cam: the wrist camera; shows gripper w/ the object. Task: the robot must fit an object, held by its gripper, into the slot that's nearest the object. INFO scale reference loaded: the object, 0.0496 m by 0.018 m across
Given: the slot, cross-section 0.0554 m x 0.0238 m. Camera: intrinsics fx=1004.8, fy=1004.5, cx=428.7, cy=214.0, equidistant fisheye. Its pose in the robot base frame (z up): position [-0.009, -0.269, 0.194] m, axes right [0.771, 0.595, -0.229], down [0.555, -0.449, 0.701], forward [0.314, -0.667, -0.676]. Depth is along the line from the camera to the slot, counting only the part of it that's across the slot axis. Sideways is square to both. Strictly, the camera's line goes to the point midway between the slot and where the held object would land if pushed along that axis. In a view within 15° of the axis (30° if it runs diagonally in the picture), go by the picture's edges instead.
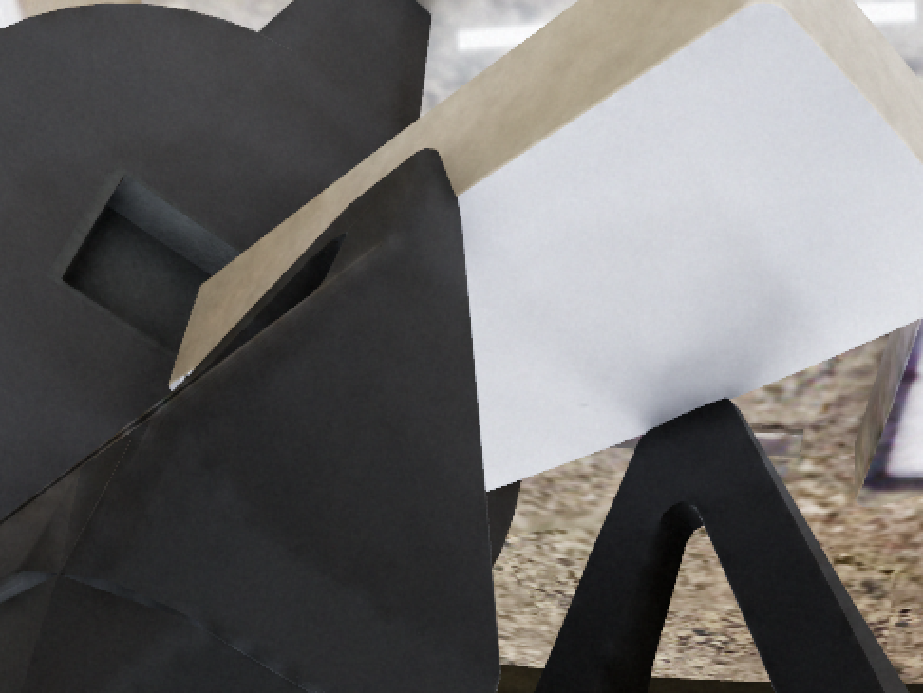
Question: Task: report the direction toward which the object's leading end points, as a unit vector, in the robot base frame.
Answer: [-0.07, -1.00, 0.02]
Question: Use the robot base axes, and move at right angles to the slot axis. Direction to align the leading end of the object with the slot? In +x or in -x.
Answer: -x
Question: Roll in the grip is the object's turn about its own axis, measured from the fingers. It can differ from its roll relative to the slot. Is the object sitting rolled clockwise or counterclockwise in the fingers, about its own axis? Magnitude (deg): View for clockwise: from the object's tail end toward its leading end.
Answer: Counterclockwise, 10.8°
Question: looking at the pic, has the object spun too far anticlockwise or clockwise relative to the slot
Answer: anticlockwise
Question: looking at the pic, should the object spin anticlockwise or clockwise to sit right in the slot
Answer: clockwise
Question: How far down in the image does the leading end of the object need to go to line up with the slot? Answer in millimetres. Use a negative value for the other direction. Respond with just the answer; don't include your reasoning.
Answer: -19
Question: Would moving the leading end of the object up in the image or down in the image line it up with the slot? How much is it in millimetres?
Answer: Up, 19 mm
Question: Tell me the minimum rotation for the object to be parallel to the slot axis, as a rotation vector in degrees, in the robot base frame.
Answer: [1, 0, 4]
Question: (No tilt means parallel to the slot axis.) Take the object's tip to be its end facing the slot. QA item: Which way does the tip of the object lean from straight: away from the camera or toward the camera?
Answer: The tip leans 2.7° toward the camera.
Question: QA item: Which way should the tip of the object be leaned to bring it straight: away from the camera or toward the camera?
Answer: The tip should be leaned 2.7° away from the camera.
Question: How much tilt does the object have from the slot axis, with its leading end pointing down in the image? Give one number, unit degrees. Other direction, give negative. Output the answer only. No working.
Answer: -2.8
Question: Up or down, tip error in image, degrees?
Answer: Up 2.8°
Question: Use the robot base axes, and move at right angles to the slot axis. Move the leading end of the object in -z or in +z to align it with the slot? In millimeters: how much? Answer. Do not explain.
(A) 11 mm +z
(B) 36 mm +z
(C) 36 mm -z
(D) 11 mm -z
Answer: D
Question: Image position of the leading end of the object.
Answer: (310, 408)
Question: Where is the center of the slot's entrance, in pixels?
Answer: (234, 317)
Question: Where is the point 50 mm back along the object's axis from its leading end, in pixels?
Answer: (537, 290)
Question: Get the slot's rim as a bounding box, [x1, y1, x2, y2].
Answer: [60, 173, 384, 458]
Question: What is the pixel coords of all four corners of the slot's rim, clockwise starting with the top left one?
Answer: (124, 173), (384, 347), (347, 458), (60, 279)
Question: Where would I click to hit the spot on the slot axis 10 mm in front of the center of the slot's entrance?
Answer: (262, 293)
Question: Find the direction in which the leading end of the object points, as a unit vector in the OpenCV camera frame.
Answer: [-0.65, 0.42, 0.63]
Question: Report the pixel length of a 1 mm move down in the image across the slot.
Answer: 6.1
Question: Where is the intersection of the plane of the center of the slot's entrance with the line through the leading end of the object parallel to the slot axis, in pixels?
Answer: (292, 418)
